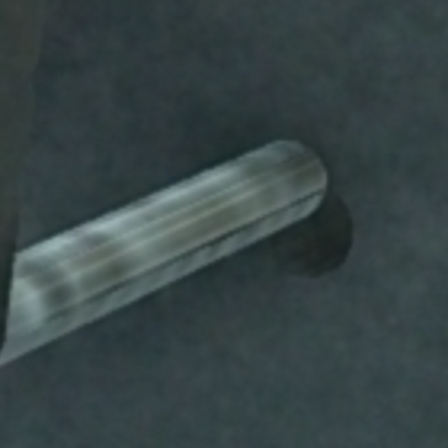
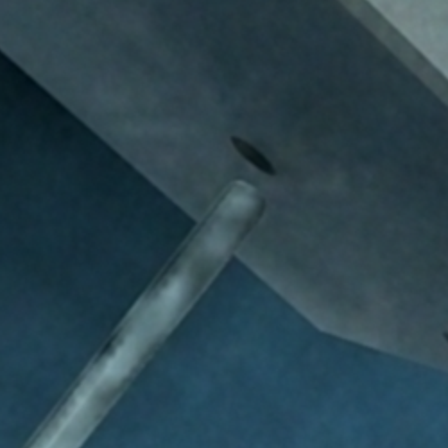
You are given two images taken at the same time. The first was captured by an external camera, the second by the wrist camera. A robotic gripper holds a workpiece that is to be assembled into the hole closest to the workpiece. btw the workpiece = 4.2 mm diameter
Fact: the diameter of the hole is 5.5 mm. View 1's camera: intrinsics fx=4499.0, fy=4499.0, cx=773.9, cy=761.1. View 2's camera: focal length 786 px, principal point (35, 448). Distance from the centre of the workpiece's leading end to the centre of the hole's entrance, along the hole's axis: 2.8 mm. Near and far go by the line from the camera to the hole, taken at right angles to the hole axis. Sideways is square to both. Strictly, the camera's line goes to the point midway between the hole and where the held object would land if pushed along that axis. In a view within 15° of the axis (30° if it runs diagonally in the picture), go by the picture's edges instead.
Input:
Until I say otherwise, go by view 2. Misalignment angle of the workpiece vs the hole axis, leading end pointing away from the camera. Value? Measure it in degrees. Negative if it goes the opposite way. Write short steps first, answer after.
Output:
If it were straight, the workpiece would be seen about 79° from end-on
It's seen about 79° from end-on
Its rear end leans 79 - 79 = 0°
Answer: 0
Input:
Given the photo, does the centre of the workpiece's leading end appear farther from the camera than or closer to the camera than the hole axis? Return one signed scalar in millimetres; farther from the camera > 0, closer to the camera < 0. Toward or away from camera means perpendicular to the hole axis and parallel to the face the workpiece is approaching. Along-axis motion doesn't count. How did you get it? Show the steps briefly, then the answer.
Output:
View 2: leading end at (253, 190), hole at (253, 156)
View 1: leading end at (295, 176), hole at (306, 229)
Let g be the gap along the axis, d the offset away from view 2's camera, and s the offset to the right in view 2
s ≈ 2.0 mm
In view 2 it looks 2.1 mm out along the axis: 0.97 g + 0.22 d = 2.1
In view 1 it looks -2.8 mm across the axis (down is positive): 1.0 d - 0.03 s = -2.8
Solving: g = 2.8 mm, d = -2.7 mm
Answer: -2.7
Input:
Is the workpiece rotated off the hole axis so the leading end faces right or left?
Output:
left
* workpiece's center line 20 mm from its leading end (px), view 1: (164, 236)
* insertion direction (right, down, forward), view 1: [0.26, -0.28, 0.92]
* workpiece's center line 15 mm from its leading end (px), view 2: (148, 323)
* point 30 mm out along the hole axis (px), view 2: (49, 401)
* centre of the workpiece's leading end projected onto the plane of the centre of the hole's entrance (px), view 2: (274, 164)
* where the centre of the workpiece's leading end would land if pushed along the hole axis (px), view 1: (313, 168)
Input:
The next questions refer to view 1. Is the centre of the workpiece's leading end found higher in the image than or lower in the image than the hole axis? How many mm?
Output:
2.8 mm higher
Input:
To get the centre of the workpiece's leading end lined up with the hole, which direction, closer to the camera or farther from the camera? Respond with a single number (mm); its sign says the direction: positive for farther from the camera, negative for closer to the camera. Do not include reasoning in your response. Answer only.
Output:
1.9
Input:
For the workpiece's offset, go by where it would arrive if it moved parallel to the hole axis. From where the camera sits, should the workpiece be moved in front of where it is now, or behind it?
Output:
behind
